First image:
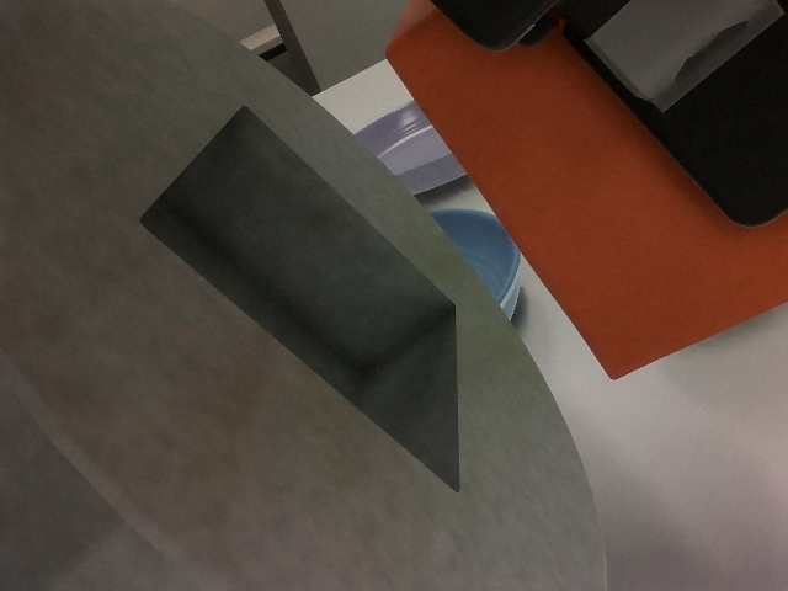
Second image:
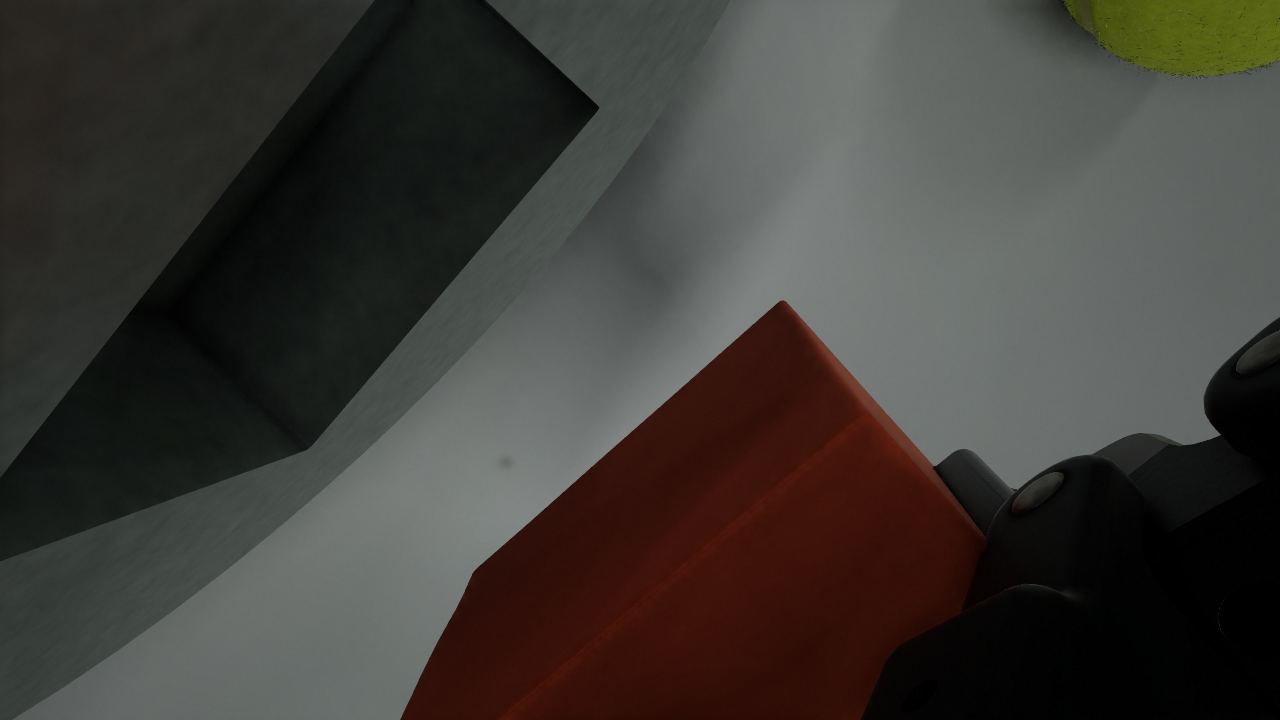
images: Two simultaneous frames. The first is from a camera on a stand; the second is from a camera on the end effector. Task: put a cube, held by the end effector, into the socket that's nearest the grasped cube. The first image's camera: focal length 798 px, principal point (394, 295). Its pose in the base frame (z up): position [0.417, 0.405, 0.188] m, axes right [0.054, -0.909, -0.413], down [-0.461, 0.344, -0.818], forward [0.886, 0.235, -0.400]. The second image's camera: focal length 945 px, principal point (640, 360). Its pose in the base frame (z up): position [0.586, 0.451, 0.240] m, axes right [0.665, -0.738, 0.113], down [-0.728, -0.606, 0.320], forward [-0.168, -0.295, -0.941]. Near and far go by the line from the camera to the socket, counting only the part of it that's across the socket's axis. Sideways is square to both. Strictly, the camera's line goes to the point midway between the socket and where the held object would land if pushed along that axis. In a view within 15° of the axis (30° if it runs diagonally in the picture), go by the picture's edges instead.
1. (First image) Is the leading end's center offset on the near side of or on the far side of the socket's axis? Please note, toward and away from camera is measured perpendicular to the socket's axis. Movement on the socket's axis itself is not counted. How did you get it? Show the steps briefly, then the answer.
The first image: leading end at (507, 154), socket at (337, 273)
The second image: leading end at (604, 517), socket at (344, 287)
Let g be the gap along the axis, d the offset away from the first image's camera, and s the offset downward in the first image
s ≈ 4.3 mm
In the first image it looks 35.7 mm out along the axis: 0.92 g + 0.39 d - 0.01 s = 35.7
In the second image it looks -1.3 mm across the axis (down is positive): -1.0 d - 0.06 s = -1.3
Solving: g = 38.4 mm, d = 1.0 mm
=> far side

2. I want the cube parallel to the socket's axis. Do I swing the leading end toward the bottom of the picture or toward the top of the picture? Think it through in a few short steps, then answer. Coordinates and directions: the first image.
Leading end at (507, 154)
10 mm back along its center line: (558, 123)
If it were straight, that would be at (552, 114)
The difference has a component of 10.6 px toward the bottom of the picture
At about 5.93 px/mm, that's 10.6 / 5.93 = 1.8 mm
Its rear end leans asin(1.8 / 10) = 10° that way, so its leading end points toward the top of the picture
=> down

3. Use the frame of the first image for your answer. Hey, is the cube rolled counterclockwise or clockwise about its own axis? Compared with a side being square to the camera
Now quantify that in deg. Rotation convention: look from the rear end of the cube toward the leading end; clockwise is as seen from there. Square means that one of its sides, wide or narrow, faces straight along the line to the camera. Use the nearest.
18 degrees counterclockwise

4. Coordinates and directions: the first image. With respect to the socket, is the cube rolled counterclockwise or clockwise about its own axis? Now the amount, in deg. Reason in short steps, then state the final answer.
Across its leading end, its midline runs from (405, 2) to (594, 283)
Matched to the socket, that would run from (406, 2) to (594, 284)
So it's rolled about 1° counterclockwise
=> 1 degree counterclockwise

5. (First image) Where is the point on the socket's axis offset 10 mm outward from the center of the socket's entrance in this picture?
(374, 240)

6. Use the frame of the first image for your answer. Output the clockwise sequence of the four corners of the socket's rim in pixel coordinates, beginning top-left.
(244, 104), (455, 304), (460, 495), (136, 221)

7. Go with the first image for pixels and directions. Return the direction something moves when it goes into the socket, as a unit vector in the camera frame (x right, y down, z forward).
[-0.71, 0.61, 0.36]

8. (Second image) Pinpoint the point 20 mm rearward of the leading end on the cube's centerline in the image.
(721, 638)

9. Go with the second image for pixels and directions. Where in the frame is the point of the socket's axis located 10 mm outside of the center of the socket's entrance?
(409, 349)

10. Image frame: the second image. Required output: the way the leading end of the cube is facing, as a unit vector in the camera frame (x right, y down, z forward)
[-0.68, -0.72, -0.12]

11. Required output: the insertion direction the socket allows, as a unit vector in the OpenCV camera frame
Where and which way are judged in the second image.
[-0.73, -0.68, 0.05]

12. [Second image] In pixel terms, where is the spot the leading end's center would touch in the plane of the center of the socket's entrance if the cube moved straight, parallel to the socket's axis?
(361, 288)

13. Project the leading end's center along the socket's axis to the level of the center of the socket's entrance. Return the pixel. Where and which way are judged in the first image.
(354, 289)

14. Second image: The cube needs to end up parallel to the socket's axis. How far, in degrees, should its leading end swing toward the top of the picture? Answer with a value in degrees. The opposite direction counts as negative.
-2

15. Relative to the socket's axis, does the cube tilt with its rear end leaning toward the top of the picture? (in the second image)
no

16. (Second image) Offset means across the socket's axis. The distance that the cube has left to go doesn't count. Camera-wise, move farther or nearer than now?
Nearer

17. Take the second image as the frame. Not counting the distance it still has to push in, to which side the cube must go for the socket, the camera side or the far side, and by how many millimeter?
To the camera side, 4.3 mm.
